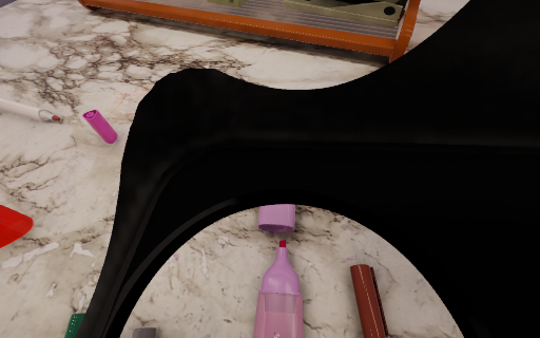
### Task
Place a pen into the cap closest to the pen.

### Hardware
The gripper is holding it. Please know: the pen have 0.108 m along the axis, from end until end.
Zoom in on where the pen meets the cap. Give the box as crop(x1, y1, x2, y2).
crop(230, 180, 340, 290)
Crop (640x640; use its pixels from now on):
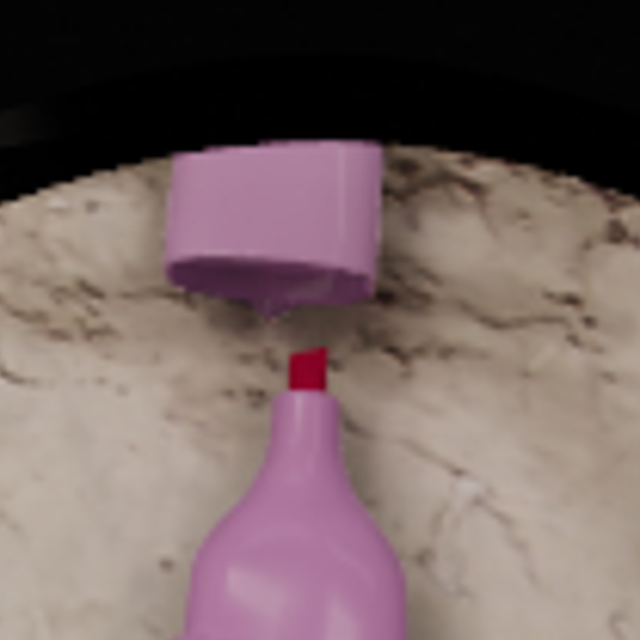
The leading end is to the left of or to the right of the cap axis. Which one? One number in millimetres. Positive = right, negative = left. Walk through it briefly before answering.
Leading end at (309, 346), cap at (268, 281)
Gap along the axis ≈ 6.3 mm
Pushed straight in, it lands at (313, 290)
Its miss has a component of 45.0 px right
Scale that way ≈ 9.02 px/mm
Offset = 45.0 / 9.02 = 5.0 mm
So: 5.0
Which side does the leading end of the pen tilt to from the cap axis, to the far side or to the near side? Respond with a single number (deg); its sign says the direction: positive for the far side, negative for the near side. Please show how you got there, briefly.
If it were straight, the pen would be seen about 74° from end-on
It's seen about 73° from end-on
Its back end leans 74 - 73 = 1° to the near side, so its leading end points to the far side
So: 1
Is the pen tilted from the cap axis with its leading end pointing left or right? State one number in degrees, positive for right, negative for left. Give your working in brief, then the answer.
Leading end at (309, 346)
20 mm back along its center line: (300, 540)
If it were straight, that would be at (297, 541)
The difference has a component of 3.0 px right
At about 9.9 px/mm, that's 3.0 / 9.9 = 0.3 mm
Its back end leans asin(0.3 / 20) = 1° that way, so its leading end points left
So: -1
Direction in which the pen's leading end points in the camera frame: [0.08, -0.83, 0.55]
